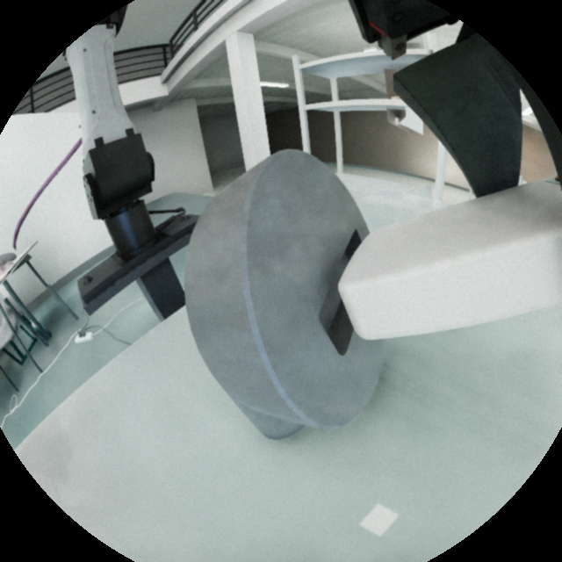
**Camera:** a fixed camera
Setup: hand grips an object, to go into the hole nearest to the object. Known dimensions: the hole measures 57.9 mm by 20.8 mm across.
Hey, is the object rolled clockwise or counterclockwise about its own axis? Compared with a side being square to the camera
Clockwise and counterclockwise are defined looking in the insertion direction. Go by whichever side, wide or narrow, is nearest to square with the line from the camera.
Counterclockwise
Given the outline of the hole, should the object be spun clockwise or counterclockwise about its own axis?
Counterclockwise
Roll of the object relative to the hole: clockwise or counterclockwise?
Clockwise
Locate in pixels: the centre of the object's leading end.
(361, 274)
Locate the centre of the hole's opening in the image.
(352, 281)
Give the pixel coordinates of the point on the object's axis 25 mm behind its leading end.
(429, 257)
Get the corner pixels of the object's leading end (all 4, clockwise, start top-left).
(365, 232), (378, 269), (352, 340), (330, 283)
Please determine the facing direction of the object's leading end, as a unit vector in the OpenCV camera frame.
[-0.75, 0.20, 0.63]
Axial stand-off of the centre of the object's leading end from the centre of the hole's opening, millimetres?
4.3 mm
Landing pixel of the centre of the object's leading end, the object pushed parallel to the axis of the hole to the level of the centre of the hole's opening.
(351, 276)
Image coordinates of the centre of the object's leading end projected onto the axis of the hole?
(363, 278)
